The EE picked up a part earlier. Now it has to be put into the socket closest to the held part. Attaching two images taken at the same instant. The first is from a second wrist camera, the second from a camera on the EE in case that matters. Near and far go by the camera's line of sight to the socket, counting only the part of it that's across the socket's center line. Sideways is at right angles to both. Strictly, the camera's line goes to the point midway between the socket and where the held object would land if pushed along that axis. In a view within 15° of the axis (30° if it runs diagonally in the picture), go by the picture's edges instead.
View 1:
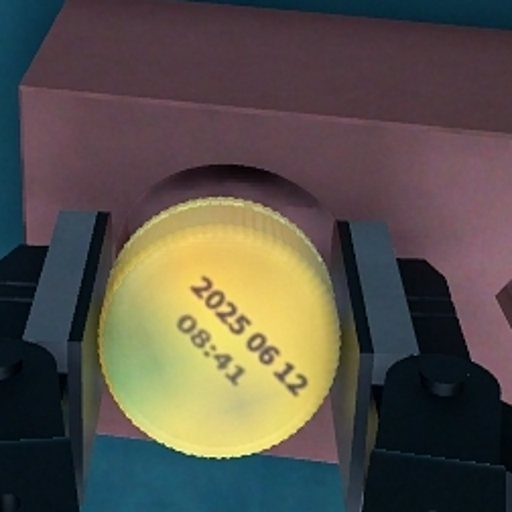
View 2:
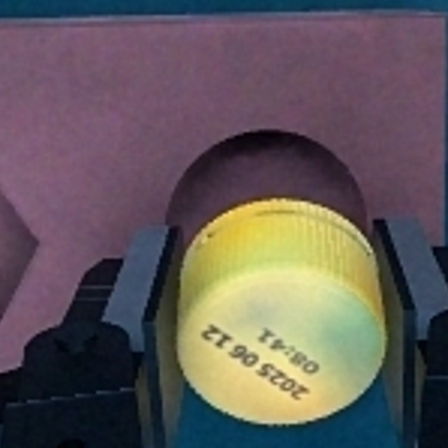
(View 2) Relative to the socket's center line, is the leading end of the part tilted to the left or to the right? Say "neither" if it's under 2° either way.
Right
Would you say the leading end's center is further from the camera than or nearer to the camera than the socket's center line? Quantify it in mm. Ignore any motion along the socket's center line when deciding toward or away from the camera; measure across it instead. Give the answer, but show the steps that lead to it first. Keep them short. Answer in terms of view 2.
View 2: leading end at (279, 282), socket at (267, 231)
View 1: leading end at (219, 309), socket at (232, 267)
Let g be the gap along the axis, d the offset away from view 2's camera, and s the offset to the right in view 2
s ≈ -1.6 mm
In view 2 it looks 8.0 mm out along the axis: 0.26 g + 0.97 d + 0.02 s = 8.0
In view 1 it looks 5.8 mm out along the axis: 0.57 g - 0.72 d + 0.4 s = 5.8
Solving: g = 16.3 mm, d = 3.9 mm
Final answer: Further, 3.9 mm
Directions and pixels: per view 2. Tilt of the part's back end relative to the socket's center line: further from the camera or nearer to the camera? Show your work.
Leading end at (279, 282)
10 mm back along its center line: (281, 323)
If it were straight, that would be at (288, 301)
The difference has a component of 18.5 px further from the camera
At about 6.46 px/mm, that's 18.5 / 6.46 = 2.9 mm
Its back end leans asin(2.9 / 10) = 17° that way, so its leading end points nearer to the camera
Final answer: Further
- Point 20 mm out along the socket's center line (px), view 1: (214, 351)
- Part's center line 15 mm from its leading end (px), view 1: (219, 342)
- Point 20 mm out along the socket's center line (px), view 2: (282, 262)
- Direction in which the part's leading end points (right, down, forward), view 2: [-0.04, -0.57, 0.82]
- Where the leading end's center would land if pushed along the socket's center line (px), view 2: (268, 255)
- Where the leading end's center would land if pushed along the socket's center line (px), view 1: (233, 242)
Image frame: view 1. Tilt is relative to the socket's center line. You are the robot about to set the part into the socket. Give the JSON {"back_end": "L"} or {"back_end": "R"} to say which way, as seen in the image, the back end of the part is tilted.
{"back_end": "R"}
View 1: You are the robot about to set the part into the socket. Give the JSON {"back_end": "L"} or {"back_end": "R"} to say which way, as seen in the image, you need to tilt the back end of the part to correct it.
{"back_end": "L"}
